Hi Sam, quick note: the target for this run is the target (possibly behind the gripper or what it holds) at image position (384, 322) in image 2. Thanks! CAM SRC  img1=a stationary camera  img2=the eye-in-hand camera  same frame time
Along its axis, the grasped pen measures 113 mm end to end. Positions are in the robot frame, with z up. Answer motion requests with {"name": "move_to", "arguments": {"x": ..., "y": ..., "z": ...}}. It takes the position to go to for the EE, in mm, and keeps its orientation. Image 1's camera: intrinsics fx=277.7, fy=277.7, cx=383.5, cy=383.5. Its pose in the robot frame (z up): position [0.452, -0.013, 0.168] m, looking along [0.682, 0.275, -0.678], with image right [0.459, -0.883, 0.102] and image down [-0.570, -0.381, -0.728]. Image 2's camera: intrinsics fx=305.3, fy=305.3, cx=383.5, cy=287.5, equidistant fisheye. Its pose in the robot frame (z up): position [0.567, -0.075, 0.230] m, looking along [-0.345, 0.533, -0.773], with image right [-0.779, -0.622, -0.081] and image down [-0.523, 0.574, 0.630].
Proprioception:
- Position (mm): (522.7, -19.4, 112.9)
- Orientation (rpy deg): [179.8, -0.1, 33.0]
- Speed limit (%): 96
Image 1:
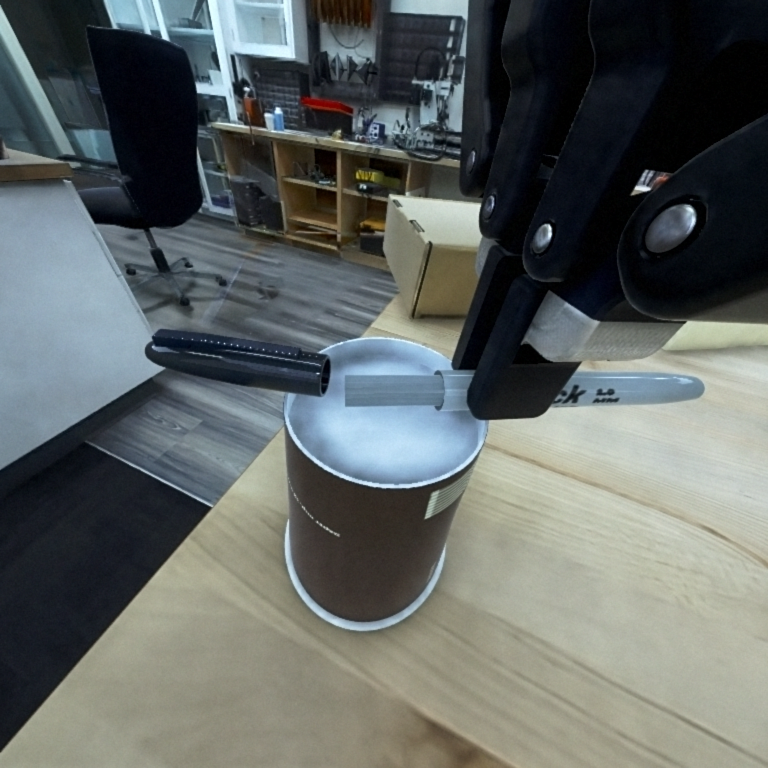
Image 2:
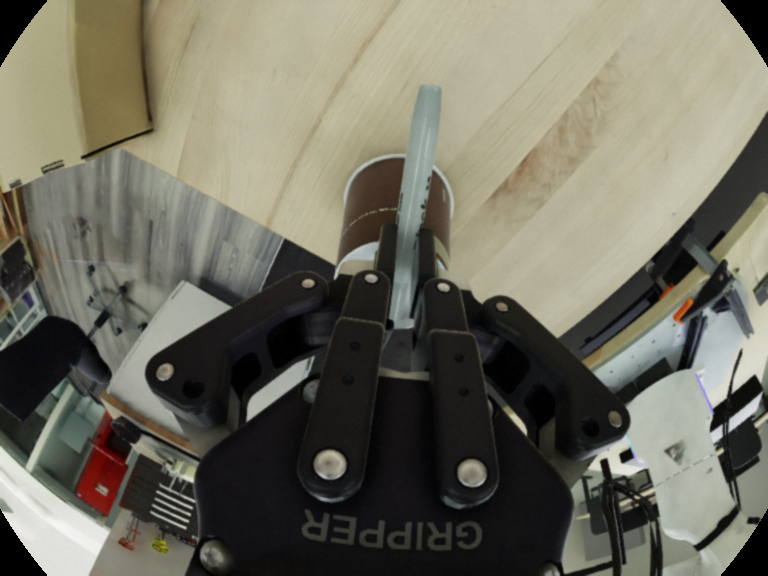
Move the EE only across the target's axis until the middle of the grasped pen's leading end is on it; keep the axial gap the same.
{"name": "move_to", "arguments": {"x": 525.9, "y": -18.1, "z": 114.2}}
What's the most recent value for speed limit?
96%
